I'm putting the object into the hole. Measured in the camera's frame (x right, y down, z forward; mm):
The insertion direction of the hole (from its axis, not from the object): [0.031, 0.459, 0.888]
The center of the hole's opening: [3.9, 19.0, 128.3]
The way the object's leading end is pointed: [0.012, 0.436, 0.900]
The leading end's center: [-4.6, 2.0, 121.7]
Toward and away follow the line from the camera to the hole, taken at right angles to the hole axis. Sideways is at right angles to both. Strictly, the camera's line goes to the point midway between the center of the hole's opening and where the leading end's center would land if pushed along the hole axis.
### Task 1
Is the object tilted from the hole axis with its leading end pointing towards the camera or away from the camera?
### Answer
Away
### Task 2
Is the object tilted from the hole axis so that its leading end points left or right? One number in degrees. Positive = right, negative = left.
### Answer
-1
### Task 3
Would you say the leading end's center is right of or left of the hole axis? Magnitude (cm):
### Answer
0.70 cm left
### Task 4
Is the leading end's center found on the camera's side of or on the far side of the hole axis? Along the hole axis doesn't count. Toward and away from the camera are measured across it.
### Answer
Far side
